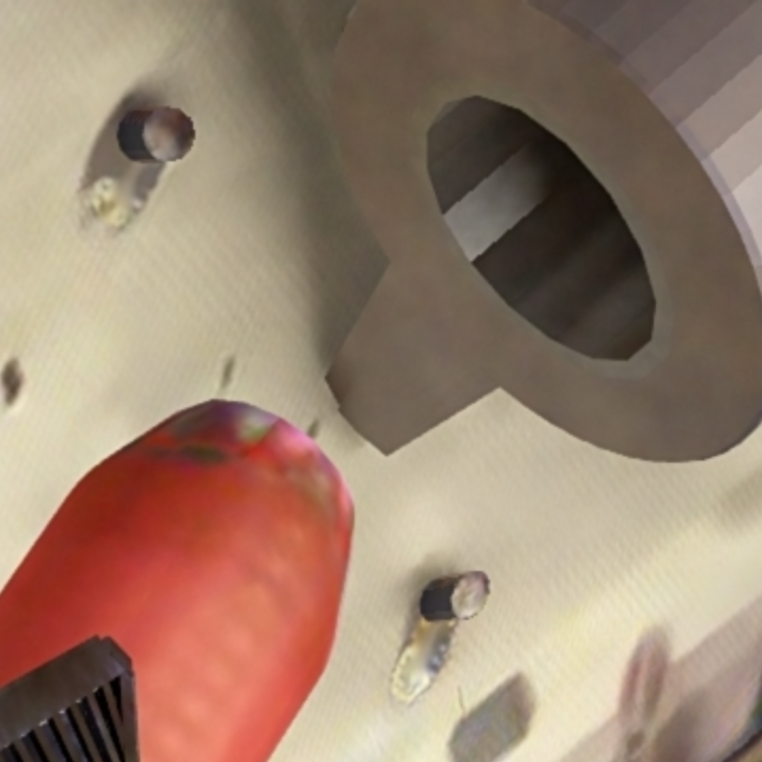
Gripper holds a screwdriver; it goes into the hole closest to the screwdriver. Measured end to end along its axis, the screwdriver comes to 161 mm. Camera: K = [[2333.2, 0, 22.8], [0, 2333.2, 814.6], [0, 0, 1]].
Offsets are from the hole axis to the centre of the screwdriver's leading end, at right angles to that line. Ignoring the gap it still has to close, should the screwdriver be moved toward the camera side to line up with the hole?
No
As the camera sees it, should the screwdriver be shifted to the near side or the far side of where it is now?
the far side
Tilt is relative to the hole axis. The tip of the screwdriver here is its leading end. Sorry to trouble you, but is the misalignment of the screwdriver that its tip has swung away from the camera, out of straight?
Yes
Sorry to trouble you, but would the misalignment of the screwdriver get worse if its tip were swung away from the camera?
Yes
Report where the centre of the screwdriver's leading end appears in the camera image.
(279, 452)
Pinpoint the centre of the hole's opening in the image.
(537, 233)
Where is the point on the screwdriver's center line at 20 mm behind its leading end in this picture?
(143, 658)
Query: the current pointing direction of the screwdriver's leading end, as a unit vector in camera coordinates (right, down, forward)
[0.53, -0.80, 0.27]
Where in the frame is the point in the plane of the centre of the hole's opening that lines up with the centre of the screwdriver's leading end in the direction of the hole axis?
(554, 215)
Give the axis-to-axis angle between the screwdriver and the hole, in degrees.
15 degrees
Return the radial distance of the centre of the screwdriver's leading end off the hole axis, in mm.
3.6 mm
